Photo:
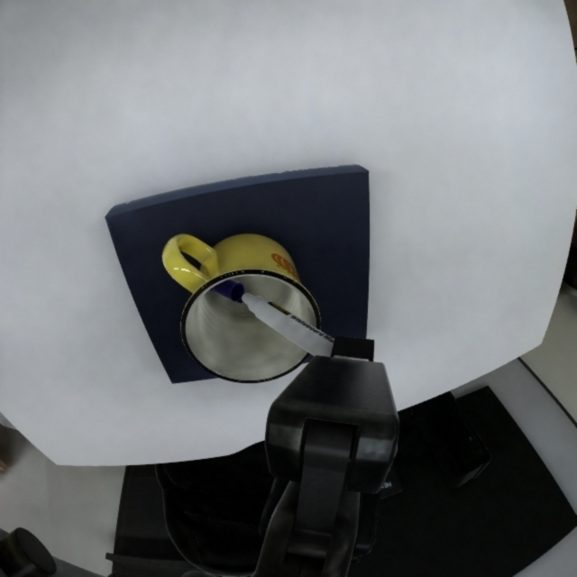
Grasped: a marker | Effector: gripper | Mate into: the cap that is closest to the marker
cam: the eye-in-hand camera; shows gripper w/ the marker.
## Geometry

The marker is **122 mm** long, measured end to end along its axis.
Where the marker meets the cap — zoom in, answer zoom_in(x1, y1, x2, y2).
zoom_in(190, 240, 290, 340)
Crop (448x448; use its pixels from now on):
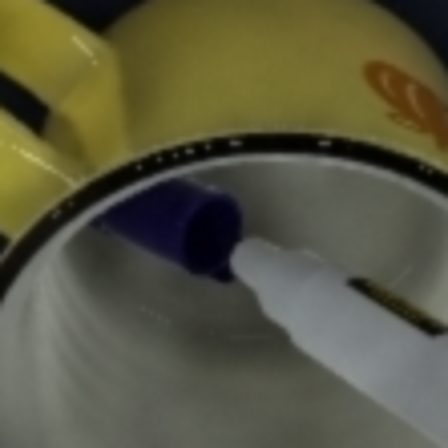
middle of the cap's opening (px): [211, 234]
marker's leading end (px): [222, 240]
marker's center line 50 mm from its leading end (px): [417, 366]
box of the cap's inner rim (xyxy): [183, 199, 238, 270]
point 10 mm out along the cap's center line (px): [249, 252]
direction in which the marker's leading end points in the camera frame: [-0.67, -0.36, 0.65]
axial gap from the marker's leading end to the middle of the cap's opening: 7 mm
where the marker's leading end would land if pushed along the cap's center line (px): [194, 227]

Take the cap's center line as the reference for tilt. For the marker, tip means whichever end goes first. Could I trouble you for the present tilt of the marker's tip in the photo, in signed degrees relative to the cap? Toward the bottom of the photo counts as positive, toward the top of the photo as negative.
-6°

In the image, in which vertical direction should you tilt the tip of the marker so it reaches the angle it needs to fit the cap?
Down

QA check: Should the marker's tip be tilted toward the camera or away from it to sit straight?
The tip should be tilted 6° toward the camera.

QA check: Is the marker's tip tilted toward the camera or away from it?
The tip is tilted 6° away from the camera.

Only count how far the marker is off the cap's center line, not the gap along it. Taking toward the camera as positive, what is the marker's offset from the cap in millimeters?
5 mm

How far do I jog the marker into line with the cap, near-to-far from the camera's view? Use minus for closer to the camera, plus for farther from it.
+5 mm
